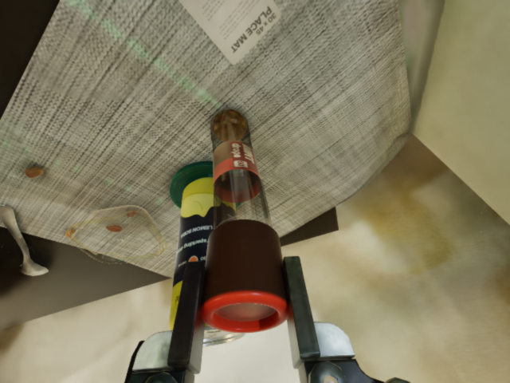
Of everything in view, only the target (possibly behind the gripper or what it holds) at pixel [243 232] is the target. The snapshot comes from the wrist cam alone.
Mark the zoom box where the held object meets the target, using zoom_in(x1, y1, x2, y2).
zoom_in(170, 150, 360, 340)
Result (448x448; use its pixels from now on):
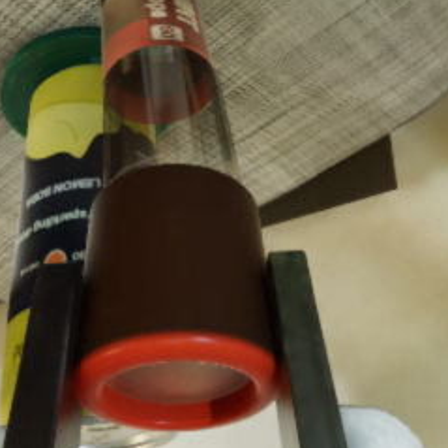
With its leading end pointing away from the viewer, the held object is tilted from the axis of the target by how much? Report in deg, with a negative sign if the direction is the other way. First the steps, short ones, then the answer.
If it were straight, the held object would be seen about 61° from end-on
It's seen about 54° from end-on
Its back end leans 61 - 54 = 7° toward the viewer, so its leading end points away from the viewer
Answer: 7
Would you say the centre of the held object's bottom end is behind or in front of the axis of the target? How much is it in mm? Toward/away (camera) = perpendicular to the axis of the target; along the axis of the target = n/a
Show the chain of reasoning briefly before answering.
Leading end at (175, 220), target at (173, 194)
Gap along the axis ≈ 7.1 mm
Pushed straight on, it lands at (172, 193)
Its miss has a component of 0.5 px toward the viewer
Scale that way ≈ 2.28 px/mm
Offset = 0.5 / 2.28 = 0.2 mm
Answer: in front, 0.2 mm
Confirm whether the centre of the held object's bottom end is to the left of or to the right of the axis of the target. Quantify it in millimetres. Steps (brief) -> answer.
Leading end at (175, 220), target at (173, 194)
Gap along the axis ≈ 7.1 mm
Pushed straight on, it lands at (172, 193)
Its miss has a component of 1.0 px to the left
Scale that way ≈ 4.21 px/mm
Offset = 1.0 / 4.21 = 0.2 mm
Answer: left, 0.2 mm
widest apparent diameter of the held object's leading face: 168 px
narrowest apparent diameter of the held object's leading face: 104 px
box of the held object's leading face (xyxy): [90, 162, 258, 266]
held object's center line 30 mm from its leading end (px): (174, 353)
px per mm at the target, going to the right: 4.2
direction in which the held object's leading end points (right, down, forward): [-0.03, -0.65, 0.76]
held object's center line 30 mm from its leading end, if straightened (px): (191, 359)
